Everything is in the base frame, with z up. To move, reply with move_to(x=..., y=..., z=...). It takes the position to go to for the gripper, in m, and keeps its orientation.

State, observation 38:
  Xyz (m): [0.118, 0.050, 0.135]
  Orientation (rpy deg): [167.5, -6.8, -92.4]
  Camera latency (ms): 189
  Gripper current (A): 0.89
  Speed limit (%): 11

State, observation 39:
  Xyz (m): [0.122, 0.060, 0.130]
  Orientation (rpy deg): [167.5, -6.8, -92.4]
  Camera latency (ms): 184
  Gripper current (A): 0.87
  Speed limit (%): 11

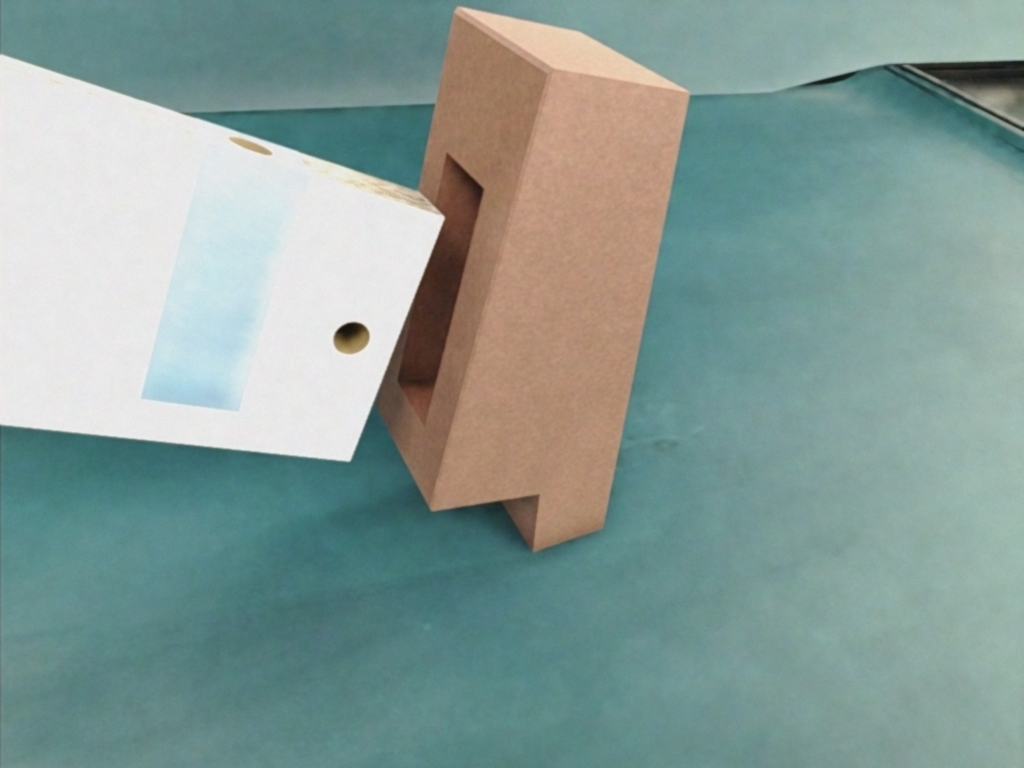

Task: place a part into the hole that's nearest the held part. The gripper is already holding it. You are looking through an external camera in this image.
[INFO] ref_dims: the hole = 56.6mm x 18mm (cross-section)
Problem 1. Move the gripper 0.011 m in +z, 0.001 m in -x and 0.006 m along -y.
move_to(x=0.121, y=0.054, z=0.141)
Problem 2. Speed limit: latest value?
11%
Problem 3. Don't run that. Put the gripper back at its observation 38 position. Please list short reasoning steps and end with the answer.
Now at [0.122, 0.060, 0.130]
Move by [-0.004, -0.010, 0.005]
x: 0.122 - 0.004 = 0.118
y: 0.060 - 0.010 = 0.050
z: 0.130 + 0.005 = 0.135
So: move_to(x=0.118, y=0.050, z=0.135)
